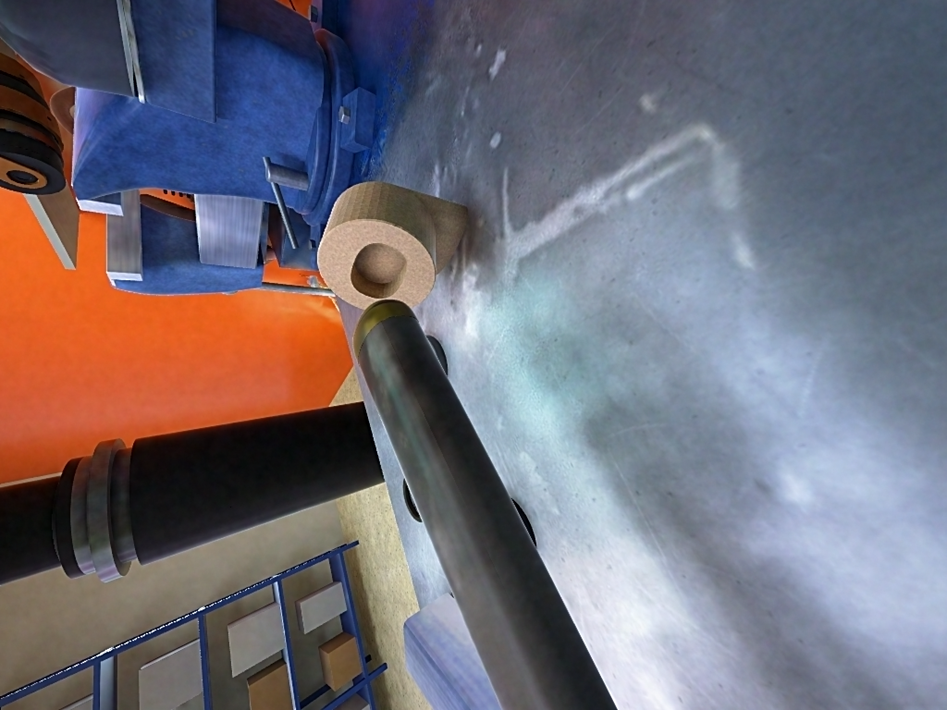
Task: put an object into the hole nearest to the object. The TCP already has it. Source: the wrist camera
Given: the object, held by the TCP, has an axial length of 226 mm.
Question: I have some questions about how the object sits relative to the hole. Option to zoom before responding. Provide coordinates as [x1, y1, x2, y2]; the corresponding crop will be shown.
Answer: [20, 180, 550, 710]
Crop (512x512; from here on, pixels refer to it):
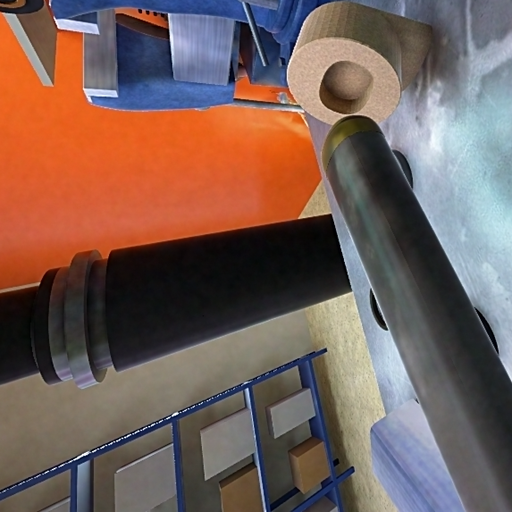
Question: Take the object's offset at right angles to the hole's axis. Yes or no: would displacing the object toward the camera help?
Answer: No
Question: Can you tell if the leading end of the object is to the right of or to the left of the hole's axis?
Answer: Right
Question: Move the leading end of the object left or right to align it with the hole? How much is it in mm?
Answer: Left, 3.2 mm
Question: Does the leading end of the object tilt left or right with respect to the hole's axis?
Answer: Left
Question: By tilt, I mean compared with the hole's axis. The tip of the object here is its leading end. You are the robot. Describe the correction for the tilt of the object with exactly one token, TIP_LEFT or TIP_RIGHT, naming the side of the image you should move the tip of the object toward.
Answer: TIP_RIGHT
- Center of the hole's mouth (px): (346, 89)
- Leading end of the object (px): (346, 139)
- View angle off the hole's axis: 39 degrees
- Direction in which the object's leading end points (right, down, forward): [-0.46, -0.75, 0.47]
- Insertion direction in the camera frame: [-0.08, -0.79, 0.61]
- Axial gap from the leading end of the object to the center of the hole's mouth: 35.9 mm
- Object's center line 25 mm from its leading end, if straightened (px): (340, 191)
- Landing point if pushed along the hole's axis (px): (354, 83)
